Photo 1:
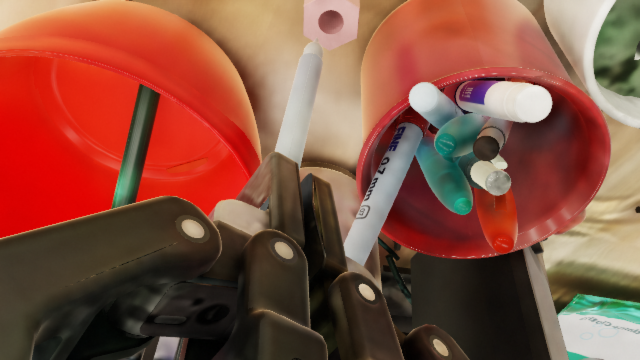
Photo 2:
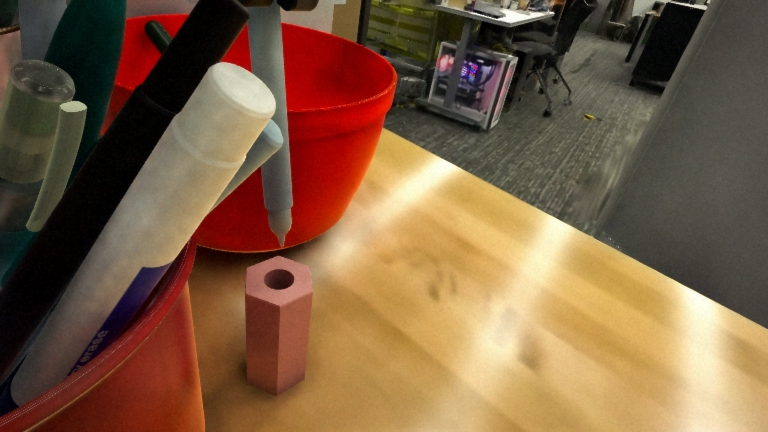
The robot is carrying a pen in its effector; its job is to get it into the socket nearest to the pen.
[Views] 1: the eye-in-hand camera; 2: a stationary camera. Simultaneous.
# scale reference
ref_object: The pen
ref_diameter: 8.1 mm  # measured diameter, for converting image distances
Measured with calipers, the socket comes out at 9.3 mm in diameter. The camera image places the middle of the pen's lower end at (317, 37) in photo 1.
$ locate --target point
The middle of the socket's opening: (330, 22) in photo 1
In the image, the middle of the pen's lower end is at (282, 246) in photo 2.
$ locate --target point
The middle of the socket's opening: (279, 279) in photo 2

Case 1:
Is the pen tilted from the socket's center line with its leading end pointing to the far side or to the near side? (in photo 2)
near side
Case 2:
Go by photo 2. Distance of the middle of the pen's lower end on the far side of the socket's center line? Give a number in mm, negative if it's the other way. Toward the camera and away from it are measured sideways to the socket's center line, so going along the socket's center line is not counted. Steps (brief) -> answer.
Photo 2: leading end at (282, 246), socket at (279, 279)
Photo 1: leading end at (317, 37), socket at (330, 22)
Let g be the gap along the axis, d the offset away from photo 2's camera, and s the offset to the right in photo 2
s ≈ 0.5 mm
In photo 2 it looks 9.9 mm out along the axis: 0.73 g + 0.68 d = 9.9
In photo 1 it looks -4.5 mm across the axis (right is positive): -0.89 d - 0.45 s = -4.5
Solving: g = 9.1 mm, d = 4.8 mm
Final answer: 4.8
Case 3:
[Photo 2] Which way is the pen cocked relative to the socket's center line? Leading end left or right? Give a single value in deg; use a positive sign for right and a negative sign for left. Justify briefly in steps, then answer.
Leading end at (282, 246)
50 mm back along its center line: (268, 78)
If it were straight, that would be at (288, 87)
The difference has a component of 20.4 px left
At about 4.11 px/mm, that's 20.4 / 4.11 = 5.0 mm
Its back end leans asin(5.0 / 50) = 6° that way, so its leading end points right
Final answer: 6
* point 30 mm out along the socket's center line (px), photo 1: (328, 63)
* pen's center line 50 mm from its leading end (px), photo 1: (291, 140)
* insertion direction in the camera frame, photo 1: [0.04, -0.66, 0.75]
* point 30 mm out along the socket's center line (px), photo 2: (282, 198)
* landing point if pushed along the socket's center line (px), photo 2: (281, 268)
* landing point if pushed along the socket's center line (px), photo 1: (318, 26)
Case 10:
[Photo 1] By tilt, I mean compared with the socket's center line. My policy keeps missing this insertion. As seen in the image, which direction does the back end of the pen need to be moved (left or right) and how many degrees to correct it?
Right, 6 degrees
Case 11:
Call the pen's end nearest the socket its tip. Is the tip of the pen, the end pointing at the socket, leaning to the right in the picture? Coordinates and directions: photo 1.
Yes
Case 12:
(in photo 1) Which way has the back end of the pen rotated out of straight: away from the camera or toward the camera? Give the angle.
Away from the camera, 10°
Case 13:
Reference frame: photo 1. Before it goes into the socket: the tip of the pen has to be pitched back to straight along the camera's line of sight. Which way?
Away from the lens
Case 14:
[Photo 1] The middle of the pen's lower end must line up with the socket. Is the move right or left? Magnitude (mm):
right, 4.5 mm
